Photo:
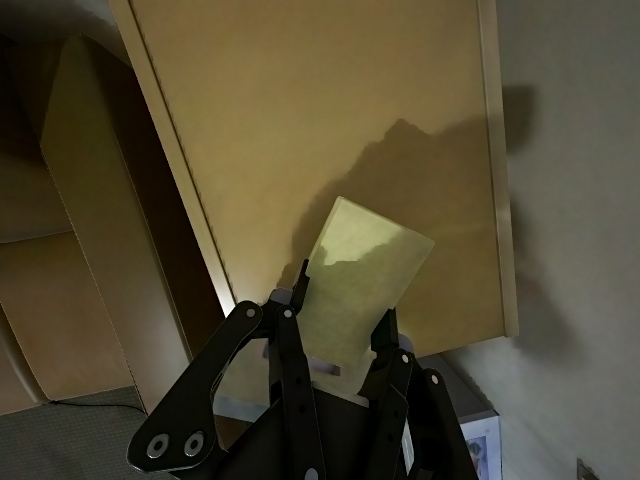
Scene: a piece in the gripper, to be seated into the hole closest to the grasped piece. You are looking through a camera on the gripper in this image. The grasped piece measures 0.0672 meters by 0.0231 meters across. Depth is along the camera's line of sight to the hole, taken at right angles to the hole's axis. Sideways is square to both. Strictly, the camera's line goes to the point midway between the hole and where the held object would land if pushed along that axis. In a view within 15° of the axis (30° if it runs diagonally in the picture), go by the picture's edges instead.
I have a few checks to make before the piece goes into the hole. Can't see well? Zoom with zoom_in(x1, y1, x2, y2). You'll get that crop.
zoom_in(90, 90, 440, 440)
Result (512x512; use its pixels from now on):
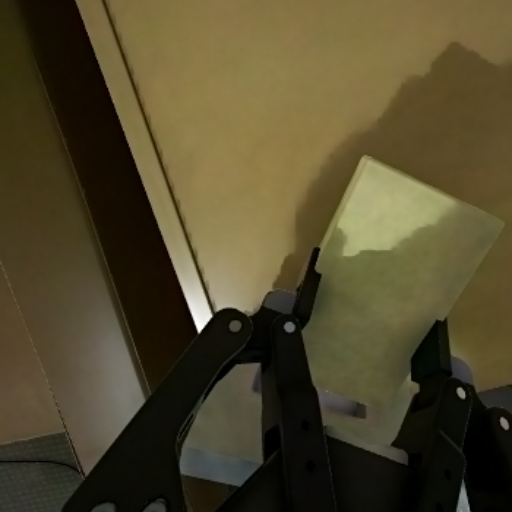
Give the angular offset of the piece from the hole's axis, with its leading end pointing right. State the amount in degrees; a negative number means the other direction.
-2
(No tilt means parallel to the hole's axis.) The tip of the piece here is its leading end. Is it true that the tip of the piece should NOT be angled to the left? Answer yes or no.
yes
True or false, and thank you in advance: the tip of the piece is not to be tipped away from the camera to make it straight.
False
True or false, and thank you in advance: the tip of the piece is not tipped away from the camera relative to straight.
True
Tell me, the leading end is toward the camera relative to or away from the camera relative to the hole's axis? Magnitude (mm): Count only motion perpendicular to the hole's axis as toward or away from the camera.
Toward, 13.4 mm
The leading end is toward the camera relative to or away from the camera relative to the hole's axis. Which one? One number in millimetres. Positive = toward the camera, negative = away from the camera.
13.4
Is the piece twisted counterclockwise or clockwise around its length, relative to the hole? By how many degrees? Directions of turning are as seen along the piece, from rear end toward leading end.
0 degrees
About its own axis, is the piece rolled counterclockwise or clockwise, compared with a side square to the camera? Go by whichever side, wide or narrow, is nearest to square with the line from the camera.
Counterclockwise
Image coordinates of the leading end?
[327, 375]
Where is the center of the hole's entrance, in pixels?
[312, 382]
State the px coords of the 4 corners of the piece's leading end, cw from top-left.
[274, 340], [378, 378], [385, 413], [265, 371]
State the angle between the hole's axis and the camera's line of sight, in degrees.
35 degrees
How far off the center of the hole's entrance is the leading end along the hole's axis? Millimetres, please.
30.9 mm
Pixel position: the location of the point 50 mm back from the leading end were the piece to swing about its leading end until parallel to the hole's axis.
[359, 311]
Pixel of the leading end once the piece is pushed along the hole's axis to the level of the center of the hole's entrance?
[311, 406]
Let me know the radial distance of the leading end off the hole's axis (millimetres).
14.6 mm
